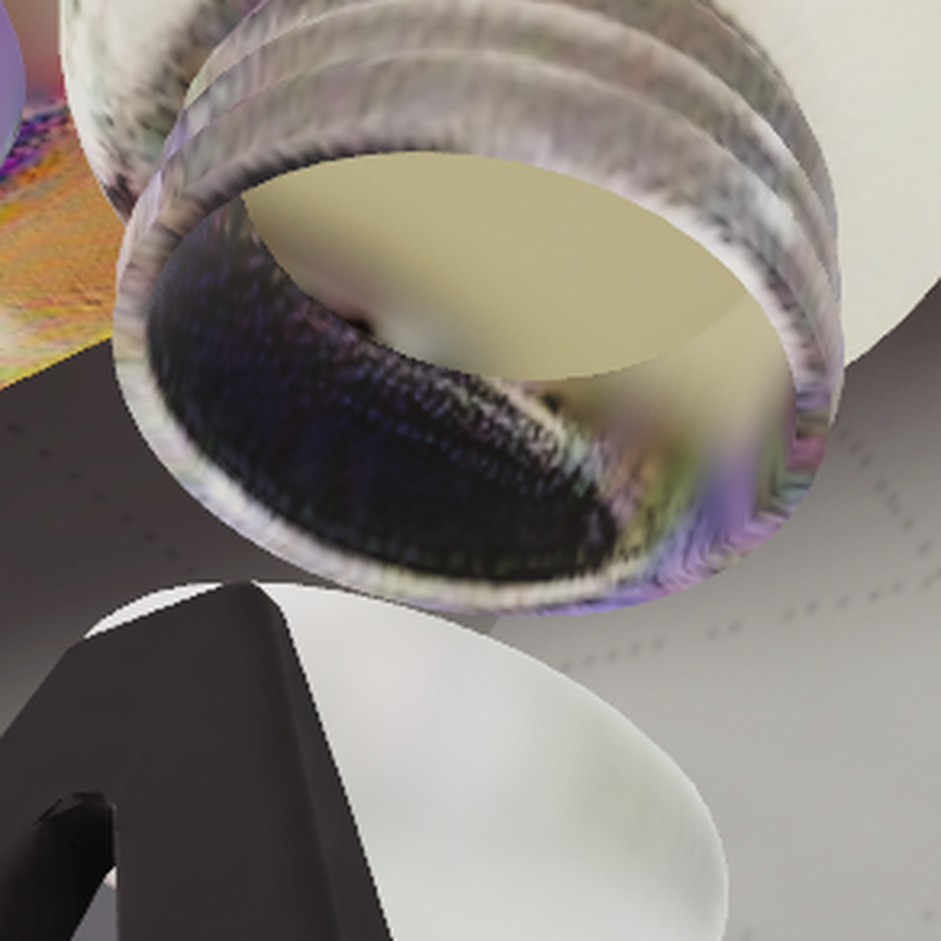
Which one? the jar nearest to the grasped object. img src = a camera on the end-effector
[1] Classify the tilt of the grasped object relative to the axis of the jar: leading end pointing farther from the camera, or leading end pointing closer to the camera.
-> Closer
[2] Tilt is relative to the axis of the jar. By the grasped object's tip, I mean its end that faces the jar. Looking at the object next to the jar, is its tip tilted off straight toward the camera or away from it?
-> Its tip is tilted off toward the camera.
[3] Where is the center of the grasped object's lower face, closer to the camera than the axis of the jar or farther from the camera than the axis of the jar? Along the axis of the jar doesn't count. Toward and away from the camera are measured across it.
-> Farther
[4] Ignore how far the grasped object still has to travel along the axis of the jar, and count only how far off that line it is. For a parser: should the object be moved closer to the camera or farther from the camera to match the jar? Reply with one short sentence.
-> It should be moved closer to the camera.
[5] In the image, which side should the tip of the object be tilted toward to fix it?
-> Left
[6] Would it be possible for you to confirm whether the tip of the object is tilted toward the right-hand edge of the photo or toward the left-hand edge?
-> It is tilted toward the right-hand edge.
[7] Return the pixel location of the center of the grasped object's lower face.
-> (406, 737)
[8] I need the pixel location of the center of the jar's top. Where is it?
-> (462, 415)
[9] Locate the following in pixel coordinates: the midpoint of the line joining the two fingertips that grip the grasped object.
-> (392, 817)
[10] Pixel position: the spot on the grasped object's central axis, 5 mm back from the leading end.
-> (385, 798)
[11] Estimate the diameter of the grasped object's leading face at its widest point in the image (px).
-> 615 px
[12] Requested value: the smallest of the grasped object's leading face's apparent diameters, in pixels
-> 239 px
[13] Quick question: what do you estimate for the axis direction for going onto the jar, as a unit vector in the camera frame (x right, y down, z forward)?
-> [0.15, -0.74, 0.66]
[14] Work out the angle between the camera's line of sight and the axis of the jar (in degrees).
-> 49 deg
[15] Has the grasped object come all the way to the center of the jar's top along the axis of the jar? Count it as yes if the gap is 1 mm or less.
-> No
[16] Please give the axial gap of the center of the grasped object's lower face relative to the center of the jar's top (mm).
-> 10.1 mm
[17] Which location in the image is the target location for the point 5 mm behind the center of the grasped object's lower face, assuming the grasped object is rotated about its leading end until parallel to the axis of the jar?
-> (395, 798)
